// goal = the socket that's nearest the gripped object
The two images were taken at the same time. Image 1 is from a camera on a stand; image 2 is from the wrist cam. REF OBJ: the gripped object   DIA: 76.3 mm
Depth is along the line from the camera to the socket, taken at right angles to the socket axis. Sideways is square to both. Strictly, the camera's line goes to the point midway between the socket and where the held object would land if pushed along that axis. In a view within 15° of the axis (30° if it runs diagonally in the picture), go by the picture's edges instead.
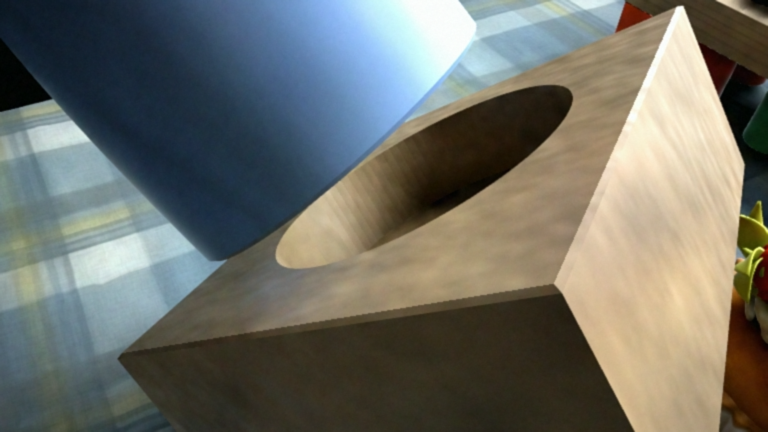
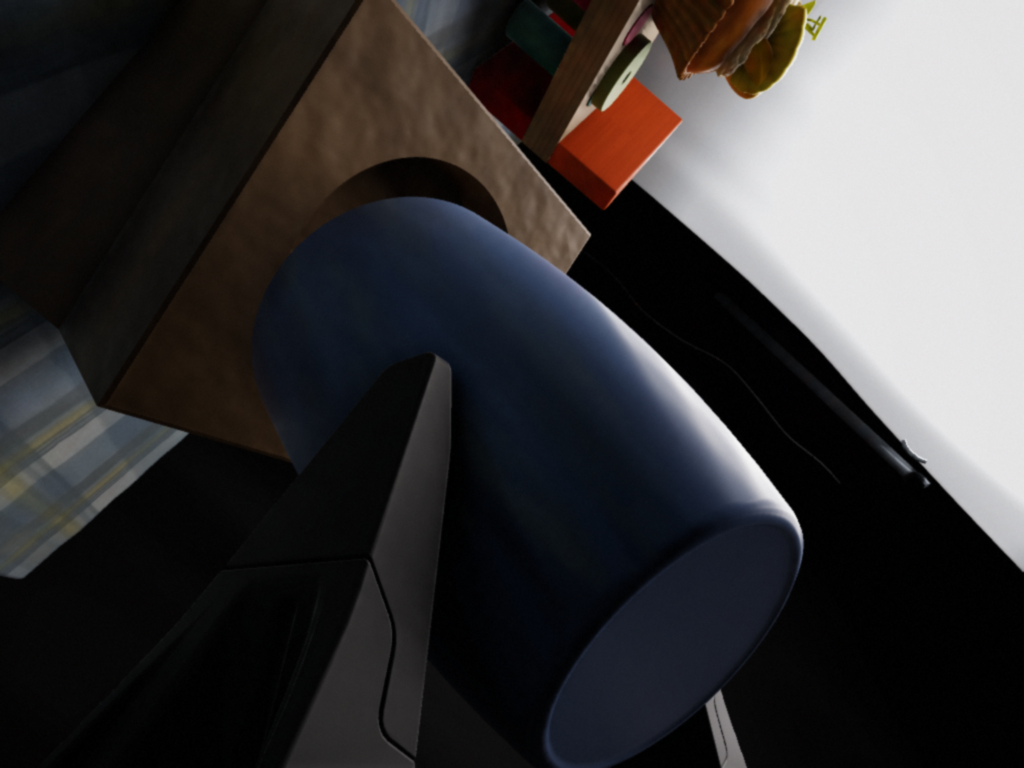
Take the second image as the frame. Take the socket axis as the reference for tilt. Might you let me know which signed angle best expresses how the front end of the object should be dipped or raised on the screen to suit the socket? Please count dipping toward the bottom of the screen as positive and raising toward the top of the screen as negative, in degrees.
+7°
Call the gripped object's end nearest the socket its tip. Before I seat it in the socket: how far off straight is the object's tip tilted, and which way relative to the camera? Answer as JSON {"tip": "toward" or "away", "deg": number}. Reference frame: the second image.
{"tip": "away", "deg": 8}
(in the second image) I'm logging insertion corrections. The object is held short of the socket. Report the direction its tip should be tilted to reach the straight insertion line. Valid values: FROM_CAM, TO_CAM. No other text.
TO_CAM
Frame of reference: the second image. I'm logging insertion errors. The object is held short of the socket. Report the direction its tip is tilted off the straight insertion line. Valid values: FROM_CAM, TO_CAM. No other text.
FROM_CAM
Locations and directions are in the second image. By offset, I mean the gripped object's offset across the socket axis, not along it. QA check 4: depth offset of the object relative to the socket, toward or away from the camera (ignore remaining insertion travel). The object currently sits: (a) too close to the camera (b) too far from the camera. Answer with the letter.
a
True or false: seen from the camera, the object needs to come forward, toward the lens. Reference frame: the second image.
False
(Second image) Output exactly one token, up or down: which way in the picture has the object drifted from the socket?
down
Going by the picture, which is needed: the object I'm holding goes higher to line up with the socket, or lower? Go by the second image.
higher
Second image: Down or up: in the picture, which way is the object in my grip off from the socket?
down
